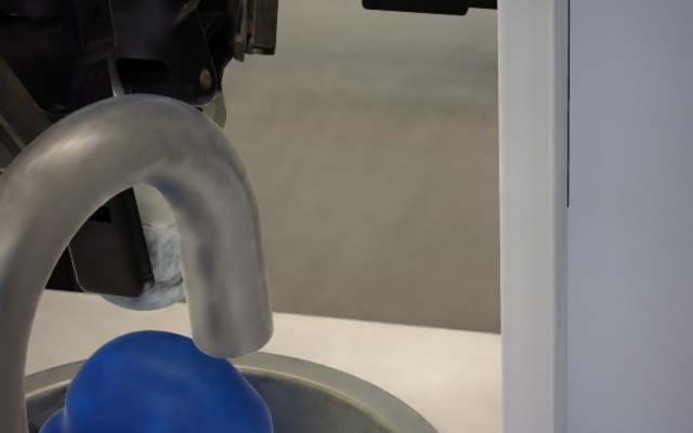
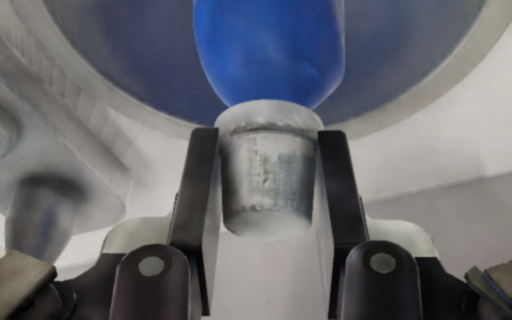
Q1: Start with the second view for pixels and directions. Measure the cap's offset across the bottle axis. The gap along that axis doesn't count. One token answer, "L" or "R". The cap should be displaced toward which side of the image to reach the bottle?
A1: L
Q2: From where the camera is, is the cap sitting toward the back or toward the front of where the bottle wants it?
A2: front
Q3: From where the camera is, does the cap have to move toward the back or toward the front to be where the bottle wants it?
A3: back
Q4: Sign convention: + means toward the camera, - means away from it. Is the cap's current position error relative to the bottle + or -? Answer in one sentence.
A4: The error is +.
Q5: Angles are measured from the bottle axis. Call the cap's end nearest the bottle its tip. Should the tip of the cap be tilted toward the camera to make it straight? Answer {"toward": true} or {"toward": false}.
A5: {"toward": false}
